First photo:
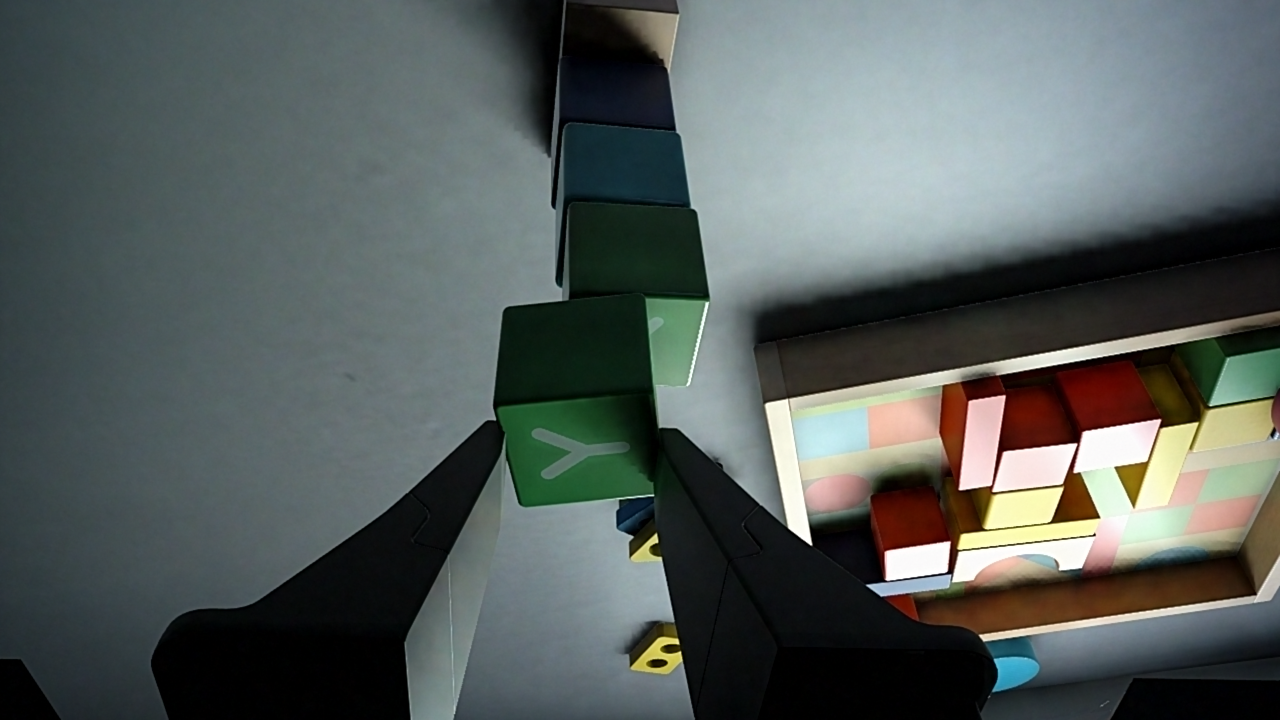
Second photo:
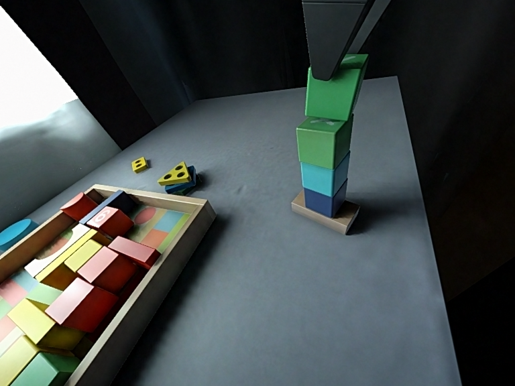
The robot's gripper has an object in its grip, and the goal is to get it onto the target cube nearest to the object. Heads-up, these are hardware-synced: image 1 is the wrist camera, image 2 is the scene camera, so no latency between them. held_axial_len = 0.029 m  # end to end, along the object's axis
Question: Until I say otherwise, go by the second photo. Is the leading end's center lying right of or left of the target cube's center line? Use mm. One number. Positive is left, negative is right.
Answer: -4

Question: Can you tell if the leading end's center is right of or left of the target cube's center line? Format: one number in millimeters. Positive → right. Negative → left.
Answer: 4

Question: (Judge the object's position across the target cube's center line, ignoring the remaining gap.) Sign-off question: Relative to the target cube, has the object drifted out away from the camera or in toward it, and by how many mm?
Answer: Out away from the camera, 10 mm

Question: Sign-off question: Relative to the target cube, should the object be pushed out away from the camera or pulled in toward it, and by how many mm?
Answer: In toward the camera, 10 mm

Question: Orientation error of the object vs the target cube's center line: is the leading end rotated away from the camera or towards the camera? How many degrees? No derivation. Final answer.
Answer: away, 2.0°

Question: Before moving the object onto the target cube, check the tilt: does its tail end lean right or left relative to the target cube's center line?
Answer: right

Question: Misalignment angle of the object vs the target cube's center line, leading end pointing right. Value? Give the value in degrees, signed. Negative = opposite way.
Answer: -7.5

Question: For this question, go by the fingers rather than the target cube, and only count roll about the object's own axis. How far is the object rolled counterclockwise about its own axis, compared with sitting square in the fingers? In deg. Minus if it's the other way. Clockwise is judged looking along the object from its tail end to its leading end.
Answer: 10.8

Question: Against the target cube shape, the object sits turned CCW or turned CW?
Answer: CCW

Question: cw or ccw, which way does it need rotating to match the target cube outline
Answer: cw
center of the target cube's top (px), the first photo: [633, 343]
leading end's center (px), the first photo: [582, 352]
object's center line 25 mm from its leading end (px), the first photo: [582, 436]
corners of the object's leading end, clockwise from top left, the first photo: [501, 304], [645, 289], [656, 396], [525, 409]
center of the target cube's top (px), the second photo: [324, 120]
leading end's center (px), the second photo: [331, 109]
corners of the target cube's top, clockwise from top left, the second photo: [294, 127], [315, 109], [355, 112], [336, 133]
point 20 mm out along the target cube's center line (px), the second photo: [325, 89]
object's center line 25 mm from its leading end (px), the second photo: [338, 68]
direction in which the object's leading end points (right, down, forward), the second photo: [0.11, 0.67, 0.73]
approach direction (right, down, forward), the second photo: [0.23, 0.71, 0.67]
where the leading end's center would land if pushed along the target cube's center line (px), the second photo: [330, 113]
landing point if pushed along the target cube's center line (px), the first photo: [582, 343]
